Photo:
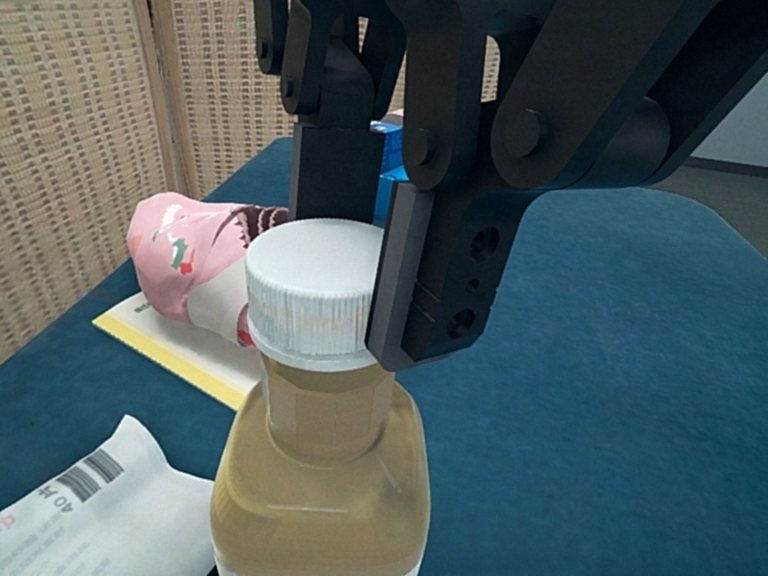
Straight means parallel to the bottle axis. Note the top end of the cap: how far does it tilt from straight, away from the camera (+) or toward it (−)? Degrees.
3°

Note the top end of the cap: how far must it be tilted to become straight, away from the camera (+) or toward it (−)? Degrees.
-3°

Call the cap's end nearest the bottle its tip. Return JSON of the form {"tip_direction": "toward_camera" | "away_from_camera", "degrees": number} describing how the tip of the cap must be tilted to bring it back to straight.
{"tip_direction": "away_from_camera", "degrees": 3}

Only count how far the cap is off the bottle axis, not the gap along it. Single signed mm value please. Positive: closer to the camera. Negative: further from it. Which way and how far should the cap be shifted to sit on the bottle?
5.7

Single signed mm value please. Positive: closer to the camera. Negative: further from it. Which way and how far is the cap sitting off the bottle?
-5.7

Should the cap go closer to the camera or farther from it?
Closer
